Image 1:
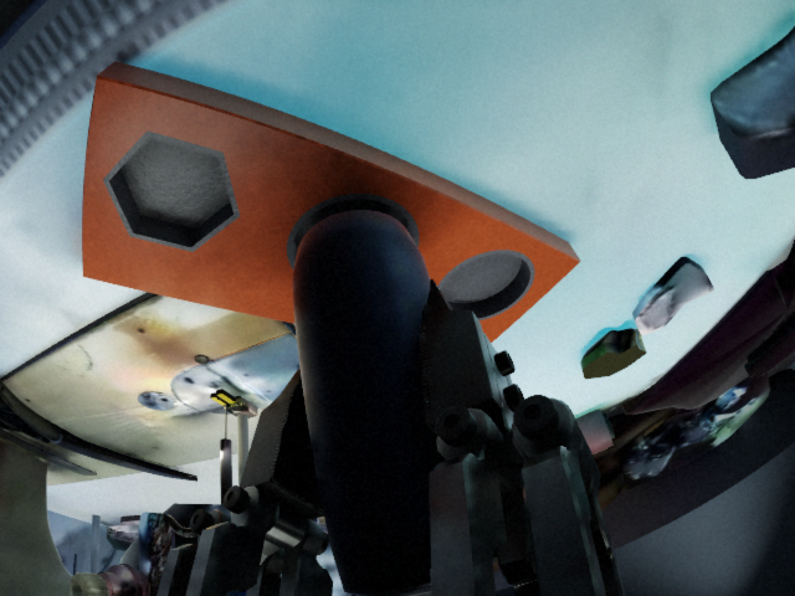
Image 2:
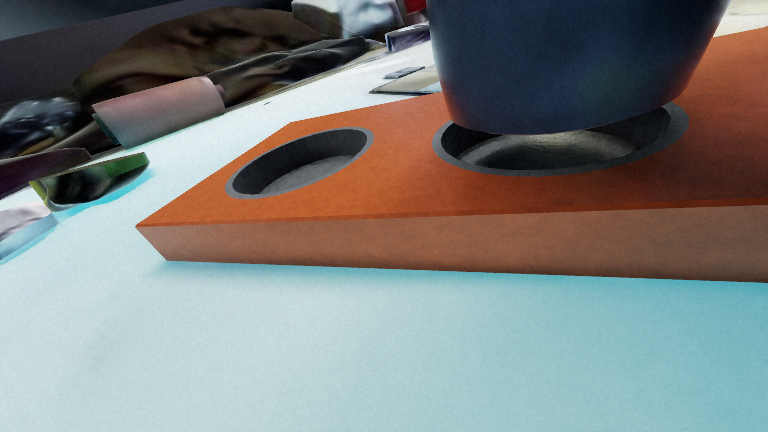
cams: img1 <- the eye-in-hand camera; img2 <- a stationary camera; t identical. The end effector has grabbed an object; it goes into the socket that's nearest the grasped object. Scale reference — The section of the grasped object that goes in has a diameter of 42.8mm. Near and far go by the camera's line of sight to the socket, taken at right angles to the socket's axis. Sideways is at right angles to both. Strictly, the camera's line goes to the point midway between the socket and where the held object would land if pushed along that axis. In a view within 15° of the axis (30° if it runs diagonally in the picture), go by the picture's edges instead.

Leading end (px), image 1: (355, 253)
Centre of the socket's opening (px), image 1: (353, 248)
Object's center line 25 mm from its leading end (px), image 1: (365, 309)
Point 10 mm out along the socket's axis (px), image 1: (357, 268)
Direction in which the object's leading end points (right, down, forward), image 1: [-0.19, -0.76, 0.63]
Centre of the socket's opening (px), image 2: (537, 123)
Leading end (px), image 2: (546, 101)
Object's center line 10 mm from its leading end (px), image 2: (550, 48)
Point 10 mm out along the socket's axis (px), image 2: (539, 76)
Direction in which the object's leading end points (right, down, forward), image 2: [0.25, 0.80, 0.55]
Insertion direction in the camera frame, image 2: [0.25, 0.80, 0.55]
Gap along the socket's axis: 5.2 mm
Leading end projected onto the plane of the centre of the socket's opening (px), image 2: (544, 125)
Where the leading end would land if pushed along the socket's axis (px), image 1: (353, 243)
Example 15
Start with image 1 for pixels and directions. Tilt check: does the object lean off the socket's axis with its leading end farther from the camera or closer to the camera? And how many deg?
0 deg
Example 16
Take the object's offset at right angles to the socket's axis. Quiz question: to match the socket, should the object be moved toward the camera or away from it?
Away from it
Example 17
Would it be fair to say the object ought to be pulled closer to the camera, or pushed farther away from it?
pushed
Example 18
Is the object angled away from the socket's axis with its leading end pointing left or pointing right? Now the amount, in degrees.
0 deg
